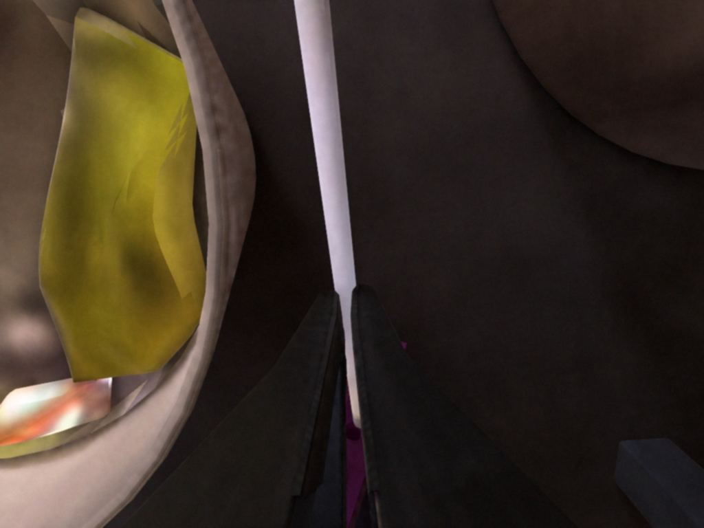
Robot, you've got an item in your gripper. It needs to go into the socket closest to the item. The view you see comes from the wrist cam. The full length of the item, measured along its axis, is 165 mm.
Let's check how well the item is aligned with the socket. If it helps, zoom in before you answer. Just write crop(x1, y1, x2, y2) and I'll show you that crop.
crop(320, 380, 420, 480)
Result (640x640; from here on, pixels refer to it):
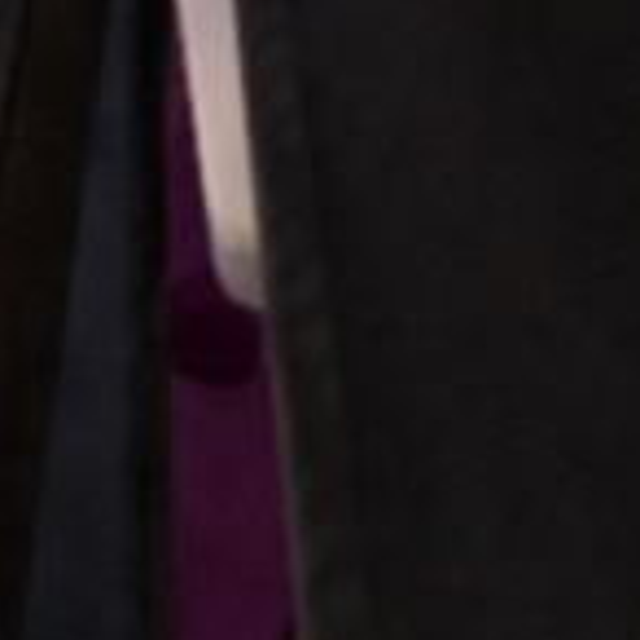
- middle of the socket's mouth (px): (218, 325)
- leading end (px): (264, 268)
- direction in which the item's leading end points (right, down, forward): [0.06, 0.69, 0.72]

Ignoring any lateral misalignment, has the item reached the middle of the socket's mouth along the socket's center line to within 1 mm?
no
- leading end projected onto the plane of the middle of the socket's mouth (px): (264, 294)

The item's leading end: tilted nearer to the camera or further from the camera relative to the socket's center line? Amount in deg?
Can't tell exactly from this view: somewhere between 19 degrees nearer and 12 degrees further. I'd look again from closer, or from another side.

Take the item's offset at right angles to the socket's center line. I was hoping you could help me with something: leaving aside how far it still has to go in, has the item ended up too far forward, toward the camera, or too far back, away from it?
back

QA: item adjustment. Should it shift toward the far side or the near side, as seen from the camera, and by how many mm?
Near side, 1.9 mm

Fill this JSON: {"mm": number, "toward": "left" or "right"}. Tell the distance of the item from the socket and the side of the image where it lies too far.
{"mm": 2.8, "toward": "right"}

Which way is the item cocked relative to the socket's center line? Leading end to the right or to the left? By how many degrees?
Hard to tell from this view: somewhere between 22 degrees left and 9 degrees right. I'd look again from closer, or from another side.
